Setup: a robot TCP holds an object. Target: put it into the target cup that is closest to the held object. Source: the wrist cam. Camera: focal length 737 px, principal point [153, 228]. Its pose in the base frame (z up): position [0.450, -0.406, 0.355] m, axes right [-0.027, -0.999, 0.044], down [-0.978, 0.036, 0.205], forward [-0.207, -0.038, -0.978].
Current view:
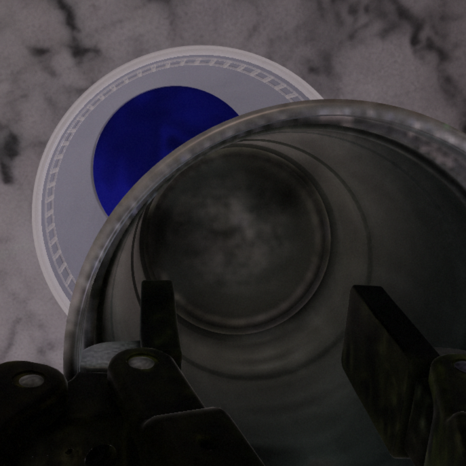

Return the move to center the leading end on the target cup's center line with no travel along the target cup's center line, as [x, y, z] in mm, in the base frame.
[8.0, 12.2, 0.0]
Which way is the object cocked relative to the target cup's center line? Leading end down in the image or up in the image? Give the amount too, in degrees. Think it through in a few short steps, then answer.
Leading end at [236, 240]
50 mm back along its center line: [261, 276]
If it were straight, that would be at [264, 280]
The difference has a component of 3.9 px up in the image
At about 3.46 px/mm, that's 3.9 / 3.46 = 1.1 mm
Its back end leans asin(1.1 / 50) = 1° that way, so its leading end points down in the image
=> down, 1 deg
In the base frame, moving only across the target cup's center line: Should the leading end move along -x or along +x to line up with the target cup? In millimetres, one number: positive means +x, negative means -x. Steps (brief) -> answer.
Move right ≈ -12.4 mm, along [-0.03, -1.00, 0.00]
Move down in the image ≈ -7.7 mm, along [-1.00, 0.03, 0.00]
x: -12.4 × -0.03 + -7.7 × -1.0 = 8.1 mm
=> 8.1
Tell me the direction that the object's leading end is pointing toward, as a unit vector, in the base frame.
[-0.02, -0.01, -1.00]
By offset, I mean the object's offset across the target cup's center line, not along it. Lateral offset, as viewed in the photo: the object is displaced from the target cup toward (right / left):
Right
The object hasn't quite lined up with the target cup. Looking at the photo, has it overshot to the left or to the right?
It has overshot to the right.
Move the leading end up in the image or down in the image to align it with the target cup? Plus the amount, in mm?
up, 7.7 mm
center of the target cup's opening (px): [200, 218]
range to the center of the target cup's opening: 25.4 cm
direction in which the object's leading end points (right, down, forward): [-0.03, -0.18, 0.98]
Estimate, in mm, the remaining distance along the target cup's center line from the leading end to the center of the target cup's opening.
Can't tell exactly when looking along the axis: probably 0 to 5 mm. A side view would settle it.
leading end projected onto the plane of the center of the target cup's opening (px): [236, 239]
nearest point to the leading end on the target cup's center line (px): [201, 219]
